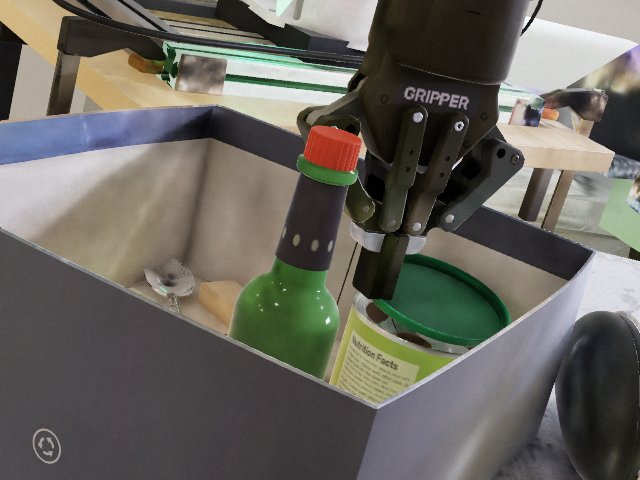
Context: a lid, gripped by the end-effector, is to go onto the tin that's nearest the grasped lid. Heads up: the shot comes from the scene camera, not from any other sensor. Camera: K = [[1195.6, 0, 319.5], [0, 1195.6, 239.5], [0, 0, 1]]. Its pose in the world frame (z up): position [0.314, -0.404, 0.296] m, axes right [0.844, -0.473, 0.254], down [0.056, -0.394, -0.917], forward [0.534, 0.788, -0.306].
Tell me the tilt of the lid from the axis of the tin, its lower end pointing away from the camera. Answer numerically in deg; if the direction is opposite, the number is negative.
7
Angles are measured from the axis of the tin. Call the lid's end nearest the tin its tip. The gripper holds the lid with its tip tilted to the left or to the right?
The tip is tilted to the left.
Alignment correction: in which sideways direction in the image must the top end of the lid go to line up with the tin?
Left
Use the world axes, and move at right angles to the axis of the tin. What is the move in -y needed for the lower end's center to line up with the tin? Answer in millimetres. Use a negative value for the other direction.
1.1
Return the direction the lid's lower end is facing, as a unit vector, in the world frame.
[0.00, 0.16, -0.99]
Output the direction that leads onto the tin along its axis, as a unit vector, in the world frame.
[0.00, 0.00, -1.00]
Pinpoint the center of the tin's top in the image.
(428, 319)
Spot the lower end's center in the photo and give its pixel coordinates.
(433, 302)
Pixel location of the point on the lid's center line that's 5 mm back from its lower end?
(436, 294)
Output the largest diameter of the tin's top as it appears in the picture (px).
156 px
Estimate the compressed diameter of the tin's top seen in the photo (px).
53 px
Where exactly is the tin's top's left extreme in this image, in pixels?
(354, 295)
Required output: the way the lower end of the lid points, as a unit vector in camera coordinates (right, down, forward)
[-0.32, 0.84, 0.43]
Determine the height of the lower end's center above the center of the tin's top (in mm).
10.0 mm
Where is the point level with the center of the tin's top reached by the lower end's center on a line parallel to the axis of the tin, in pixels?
(428, 318)
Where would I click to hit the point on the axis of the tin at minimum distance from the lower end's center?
(433, 303)
